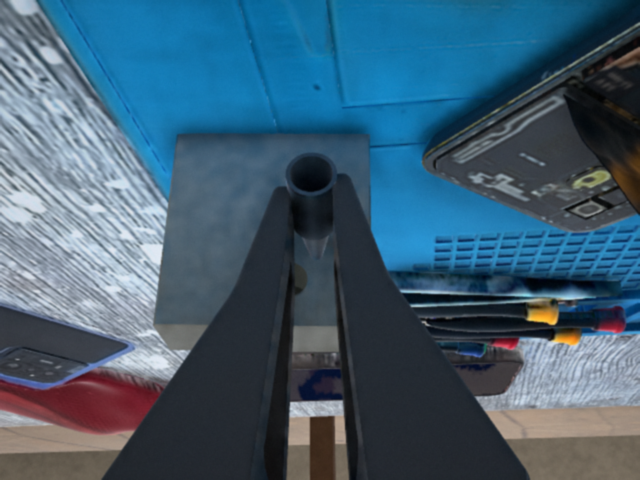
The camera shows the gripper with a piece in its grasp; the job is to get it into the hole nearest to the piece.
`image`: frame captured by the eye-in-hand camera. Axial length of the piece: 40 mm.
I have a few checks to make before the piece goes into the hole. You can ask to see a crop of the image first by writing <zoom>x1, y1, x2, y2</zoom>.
<zoom>230, 170, 400, 340</zoom>
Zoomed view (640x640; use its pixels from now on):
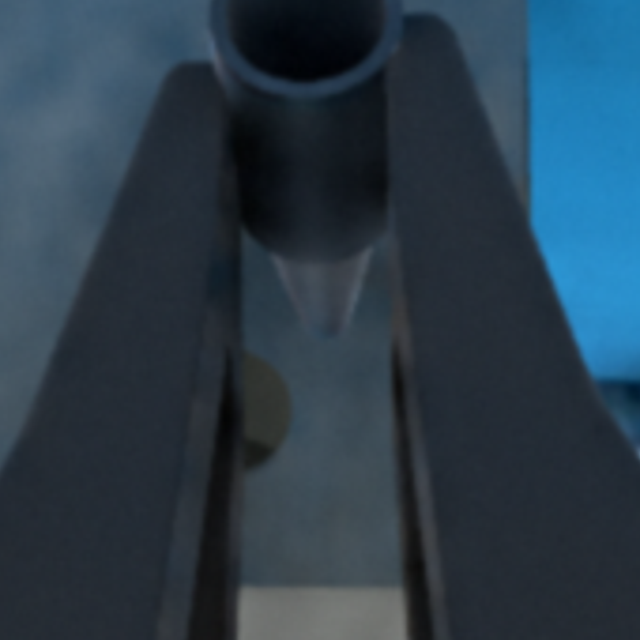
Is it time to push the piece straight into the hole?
Not yet. Move the piece 8 mm left and 4 mm towards the camera. Then guide it straight in.
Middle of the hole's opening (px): [219, 411]
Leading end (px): [326, 322]
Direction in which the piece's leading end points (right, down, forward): [0.01, 0.43, 0.90]
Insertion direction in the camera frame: [0.02, 0.43, 0.90]
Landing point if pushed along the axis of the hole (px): [328, 350]
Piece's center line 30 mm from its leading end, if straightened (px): [313, 101]
